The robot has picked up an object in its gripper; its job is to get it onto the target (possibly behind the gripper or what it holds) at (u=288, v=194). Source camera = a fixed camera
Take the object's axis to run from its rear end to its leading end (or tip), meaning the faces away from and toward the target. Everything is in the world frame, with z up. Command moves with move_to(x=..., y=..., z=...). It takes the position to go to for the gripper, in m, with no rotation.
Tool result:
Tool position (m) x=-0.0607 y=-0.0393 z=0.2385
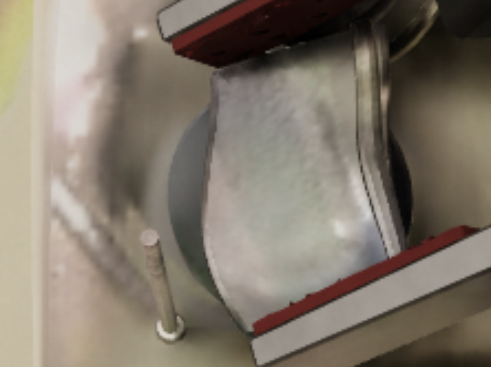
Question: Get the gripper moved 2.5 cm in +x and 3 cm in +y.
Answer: move_to(x=-0.0357, y=-0.0093, z=0.2385)
